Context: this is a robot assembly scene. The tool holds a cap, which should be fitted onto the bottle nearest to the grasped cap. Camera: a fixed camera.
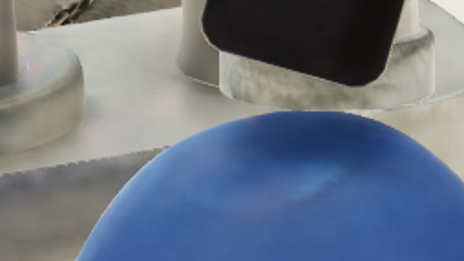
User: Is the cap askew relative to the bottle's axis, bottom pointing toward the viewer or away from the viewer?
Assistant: toward
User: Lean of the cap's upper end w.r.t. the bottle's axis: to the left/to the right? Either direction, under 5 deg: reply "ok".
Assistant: ok
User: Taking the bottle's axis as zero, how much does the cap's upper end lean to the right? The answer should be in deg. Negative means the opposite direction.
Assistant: 3
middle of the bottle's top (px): (297, 122)
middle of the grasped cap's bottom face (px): (326, 91)
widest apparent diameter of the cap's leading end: 215 px
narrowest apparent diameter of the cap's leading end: 40 px
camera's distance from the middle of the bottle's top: 66.9 cm
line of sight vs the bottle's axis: 70 deg
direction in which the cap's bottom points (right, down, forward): [0.00, 0.98, 0.20]
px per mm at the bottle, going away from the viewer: 2.8
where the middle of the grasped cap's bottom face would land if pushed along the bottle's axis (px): (327, 115)
